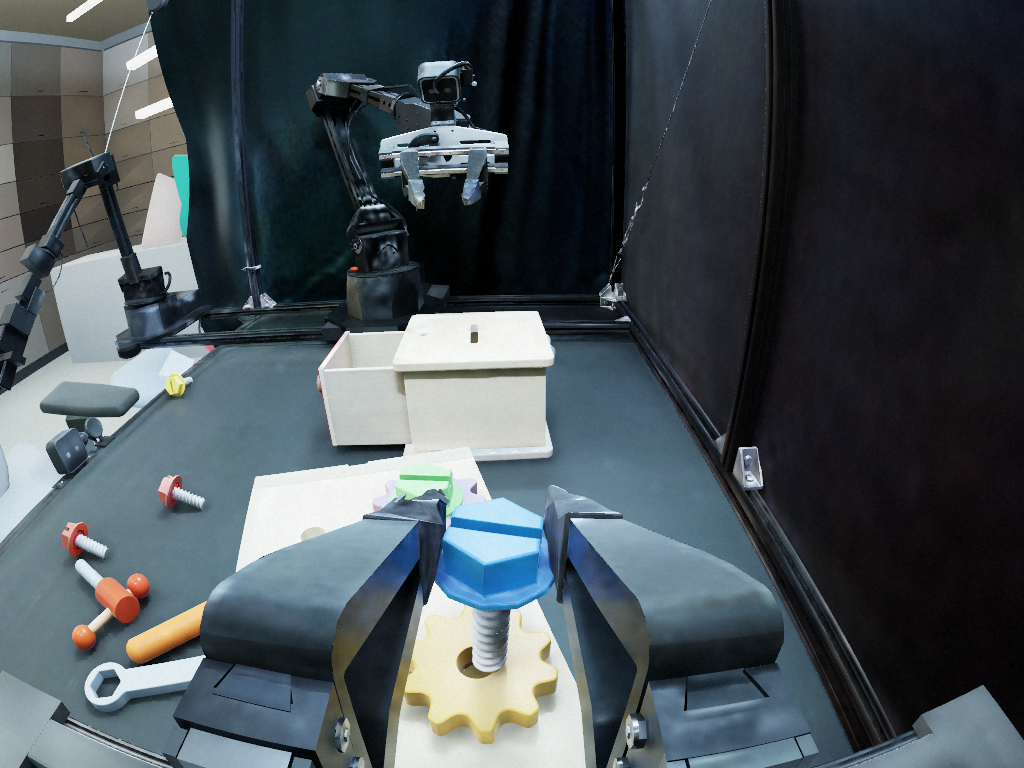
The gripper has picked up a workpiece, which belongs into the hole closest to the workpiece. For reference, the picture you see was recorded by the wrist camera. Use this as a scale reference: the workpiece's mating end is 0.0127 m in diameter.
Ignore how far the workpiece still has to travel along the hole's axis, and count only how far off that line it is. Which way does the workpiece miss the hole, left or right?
right
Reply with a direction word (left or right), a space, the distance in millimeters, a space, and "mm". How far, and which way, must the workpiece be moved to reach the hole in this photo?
left 4.1 mm
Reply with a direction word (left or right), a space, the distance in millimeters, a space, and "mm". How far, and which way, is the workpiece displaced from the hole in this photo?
right 4.1 mm
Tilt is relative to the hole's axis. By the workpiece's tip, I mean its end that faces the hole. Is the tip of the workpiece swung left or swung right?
It's swung left.
